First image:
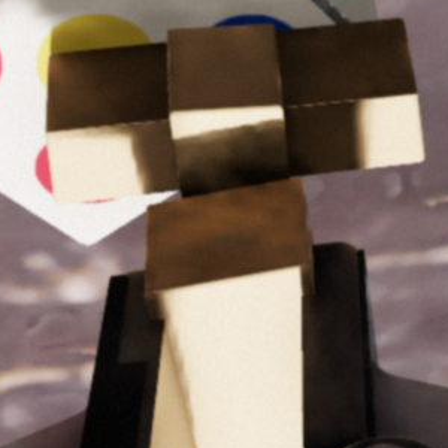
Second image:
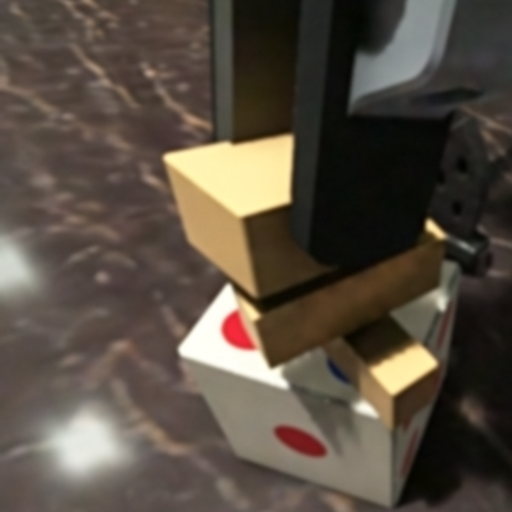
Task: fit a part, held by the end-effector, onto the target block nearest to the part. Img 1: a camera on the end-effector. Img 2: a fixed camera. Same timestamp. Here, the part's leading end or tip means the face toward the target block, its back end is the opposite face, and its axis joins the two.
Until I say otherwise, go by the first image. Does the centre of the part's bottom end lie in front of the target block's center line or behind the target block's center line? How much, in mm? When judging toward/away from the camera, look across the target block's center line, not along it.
Behind, 4.8 mm
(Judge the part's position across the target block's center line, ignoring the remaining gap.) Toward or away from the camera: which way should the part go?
Toward the camera
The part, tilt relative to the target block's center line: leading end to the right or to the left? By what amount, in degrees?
Right, 1 degree
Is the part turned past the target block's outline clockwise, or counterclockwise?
counterclockwise
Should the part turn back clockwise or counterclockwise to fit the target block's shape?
clockwise
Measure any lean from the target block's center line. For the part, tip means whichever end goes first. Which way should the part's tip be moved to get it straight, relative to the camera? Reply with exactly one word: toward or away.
toward
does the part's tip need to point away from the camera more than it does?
no
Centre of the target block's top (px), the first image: (242, 239)
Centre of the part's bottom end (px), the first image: (247, 302)
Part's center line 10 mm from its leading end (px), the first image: (249, 364)
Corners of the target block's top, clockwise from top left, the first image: (165, 114), (284, 103), (307, 346), (205, 356)
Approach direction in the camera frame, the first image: [-0.09, -0.72, 0.69]
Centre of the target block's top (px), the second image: (343, 253)
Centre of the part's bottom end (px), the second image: (317, 236)
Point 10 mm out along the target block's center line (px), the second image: (339, 208)
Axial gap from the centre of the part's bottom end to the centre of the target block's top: 5.8 mm
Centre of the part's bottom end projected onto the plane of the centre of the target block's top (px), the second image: (320, 261)
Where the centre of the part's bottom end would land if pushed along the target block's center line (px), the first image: (244, 266)
